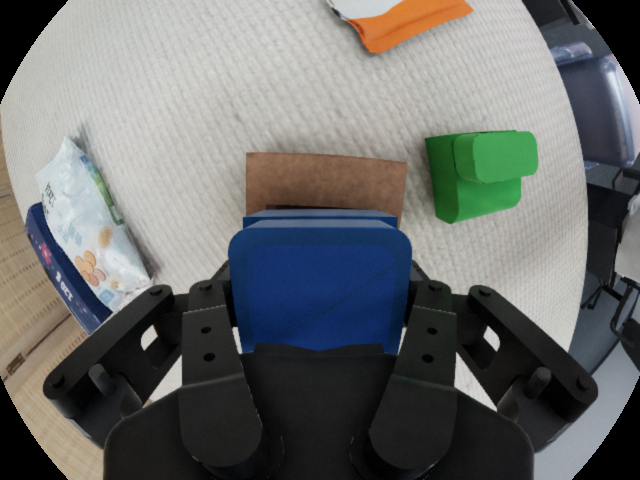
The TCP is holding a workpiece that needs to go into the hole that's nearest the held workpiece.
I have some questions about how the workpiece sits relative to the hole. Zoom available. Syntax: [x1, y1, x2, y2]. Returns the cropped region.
[180, 100, 460, 380]
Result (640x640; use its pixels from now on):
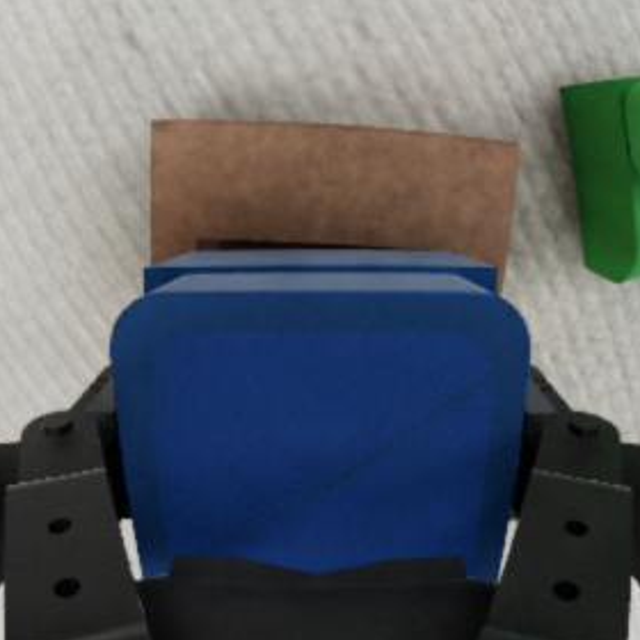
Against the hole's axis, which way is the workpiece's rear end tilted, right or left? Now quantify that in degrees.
Left, 1 degree
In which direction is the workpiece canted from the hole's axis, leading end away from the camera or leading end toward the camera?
Away
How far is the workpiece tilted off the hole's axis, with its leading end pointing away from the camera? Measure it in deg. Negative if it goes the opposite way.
7
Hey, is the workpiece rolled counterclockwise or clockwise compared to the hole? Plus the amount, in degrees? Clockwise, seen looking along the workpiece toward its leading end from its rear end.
Counterclockwise, 3 degrees
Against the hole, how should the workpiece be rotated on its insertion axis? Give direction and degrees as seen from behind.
Clockwise 3°
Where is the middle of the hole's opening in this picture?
(320, 365)
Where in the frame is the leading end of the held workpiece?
(320, 376)
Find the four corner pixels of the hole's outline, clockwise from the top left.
(196, 238), (456, 252), (424, 470), (202, 461)
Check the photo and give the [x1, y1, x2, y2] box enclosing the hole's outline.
[196, 238, 456, 470]
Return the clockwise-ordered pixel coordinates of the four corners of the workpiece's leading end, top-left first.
(190, 251), (450, 250), (436, 485), (205, 485)
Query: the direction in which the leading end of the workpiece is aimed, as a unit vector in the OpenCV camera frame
[0.00, -0.20, 0.98]
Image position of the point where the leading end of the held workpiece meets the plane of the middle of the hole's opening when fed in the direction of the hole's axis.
(320, 364)
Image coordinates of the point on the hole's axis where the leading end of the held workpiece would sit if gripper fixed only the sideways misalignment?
(320, 377)
